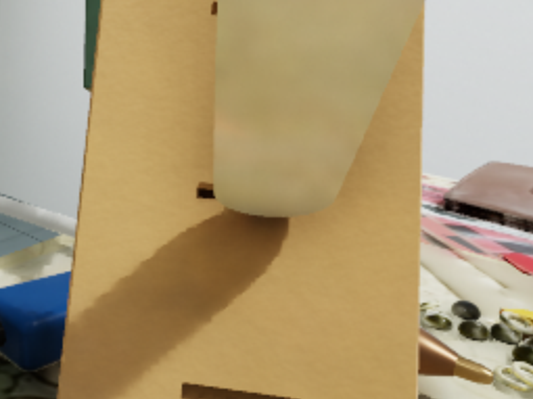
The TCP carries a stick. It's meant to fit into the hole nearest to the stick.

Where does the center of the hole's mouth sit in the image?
[253, 195]

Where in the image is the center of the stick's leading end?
[268, 211]

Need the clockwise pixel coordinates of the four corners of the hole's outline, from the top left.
[197, 181], [311, 192], [311, 208], [196, 197]

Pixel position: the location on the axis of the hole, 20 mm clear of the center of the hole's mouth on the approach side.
[278, 182]

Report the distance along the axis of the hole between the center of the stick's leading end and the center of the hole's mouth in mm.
Hard to tell from nearly end-on: roughly 0 to 10 mm. A side view would settle it.

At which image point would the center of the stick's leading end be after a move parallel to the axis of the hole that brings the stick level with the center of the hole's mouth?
[268, 211]

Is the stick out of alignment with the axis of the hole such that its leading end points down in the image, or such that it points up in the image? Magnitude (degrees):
19 deg down

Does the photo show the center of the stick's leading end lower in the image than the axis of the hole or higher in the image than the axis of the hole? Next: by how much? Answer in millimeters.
2.2 mm lower

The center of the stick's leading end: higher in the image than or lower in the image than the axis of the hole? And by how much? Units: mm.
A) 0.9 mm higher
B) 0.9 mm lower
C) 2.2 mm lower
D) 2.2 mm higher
C

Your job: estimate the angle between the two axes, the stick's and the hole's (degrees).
19
